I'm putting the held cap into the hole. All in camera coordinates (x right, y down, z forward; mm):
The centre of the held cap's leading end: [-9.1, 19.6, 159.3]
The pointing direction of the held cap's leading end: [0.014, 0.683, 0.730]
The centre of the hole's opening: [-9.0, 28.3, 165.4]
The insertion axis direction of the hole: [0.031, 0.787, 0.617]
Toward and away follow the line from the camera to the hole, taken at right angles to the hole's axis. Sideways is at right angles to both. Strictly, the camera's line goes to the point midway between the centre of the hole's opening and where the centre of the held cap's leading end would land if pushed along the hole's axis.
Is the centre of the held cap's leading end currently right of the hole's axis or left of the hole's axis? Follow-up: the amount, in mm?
Right, 0.3 mm
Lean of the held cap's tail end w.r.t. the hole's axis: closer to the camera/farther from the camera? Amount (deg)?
Closer, 9°
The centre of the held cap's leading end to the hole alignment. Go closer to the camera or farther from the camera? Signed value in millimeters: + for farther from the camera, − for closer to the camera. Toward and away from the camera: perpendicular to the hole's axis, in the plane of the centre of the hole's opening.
-0.6
